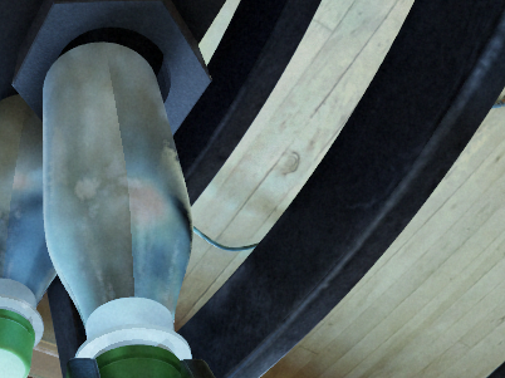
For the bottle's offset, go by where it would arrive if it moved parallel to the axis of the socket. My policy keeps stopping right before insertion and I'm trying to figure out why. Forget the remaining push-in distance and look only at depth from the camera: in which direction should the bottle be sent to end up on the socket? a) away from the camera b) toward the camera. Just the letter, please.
b
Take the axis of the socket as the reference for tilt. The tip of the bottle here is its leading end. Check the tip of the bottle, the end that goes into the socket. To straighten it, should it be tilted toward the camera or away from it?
Away from it
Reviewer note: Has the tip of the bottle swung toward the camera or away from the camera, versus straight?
The tip has swung 4° toward the camera.
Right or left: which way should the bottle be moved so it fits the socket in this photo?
right
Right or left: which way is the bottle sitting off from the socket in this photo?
left
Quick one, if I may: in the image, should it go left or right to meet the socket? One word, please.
right
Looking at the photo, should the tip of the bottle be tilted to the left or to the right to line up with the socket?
To the right.
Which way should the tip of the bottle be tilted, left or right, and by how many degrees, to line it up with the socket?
Right, 3 degrees
